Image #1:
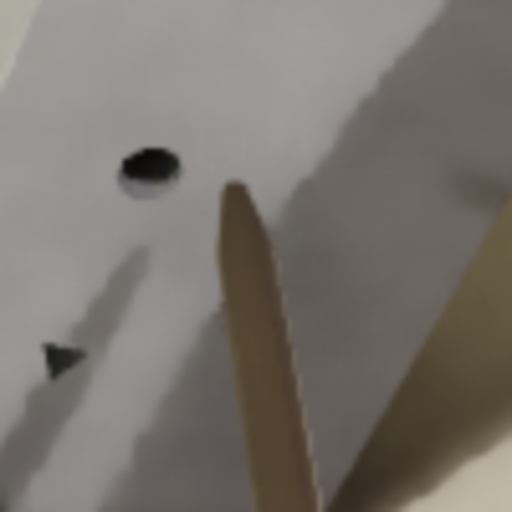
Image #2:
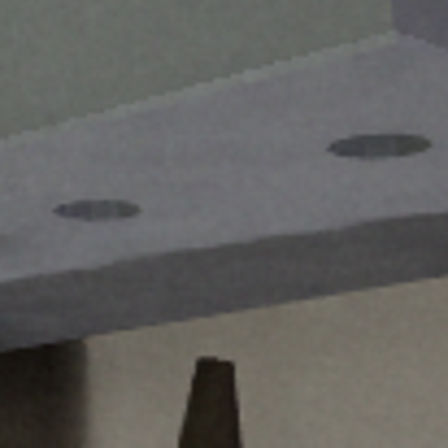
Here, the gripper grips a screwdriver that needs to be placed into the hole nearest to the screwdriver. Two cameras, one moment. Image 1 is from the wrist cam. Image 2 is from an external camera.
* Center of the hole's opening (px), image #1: x=149, y=174
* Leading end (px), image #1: x=234, y=190
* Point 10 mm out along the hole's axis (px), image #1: x=171, y=233
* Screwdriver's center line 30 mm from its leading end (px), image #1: x=275, y=430
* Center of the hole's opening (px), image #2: x=98, y=210
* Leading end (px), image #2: x=215, y=360
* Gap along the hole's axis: 10.8 mm
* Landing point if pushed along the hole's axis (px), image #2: x=201, y=202
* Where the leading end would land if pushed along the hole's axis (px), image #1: x=208, y=127
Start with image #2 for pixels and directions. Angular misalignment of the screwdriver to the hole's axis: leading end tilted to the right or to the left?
Right
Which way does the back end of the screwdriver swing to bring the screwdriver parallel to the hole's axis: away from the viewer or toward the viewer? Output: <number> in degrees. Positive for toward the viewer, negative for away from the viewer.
2.9
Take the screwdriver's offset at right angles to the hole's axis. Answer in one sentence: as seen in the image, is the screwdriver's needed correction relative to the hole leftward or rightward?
Its needed correction is leftward.
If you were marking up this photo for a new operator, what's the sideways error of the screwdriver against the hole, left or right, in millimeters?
Right, 7.3 mm
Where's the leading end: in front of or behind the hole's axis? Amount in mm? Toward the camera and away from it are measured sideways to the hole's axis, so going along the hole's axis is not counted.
In front, 1.5 mm
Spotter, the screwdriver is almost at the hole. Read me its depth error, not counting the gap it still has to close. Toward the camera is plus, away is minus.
+1.5 mm
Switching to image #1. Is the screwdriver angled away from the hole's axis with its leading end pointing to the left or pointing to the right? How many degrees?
Right, 8.4°
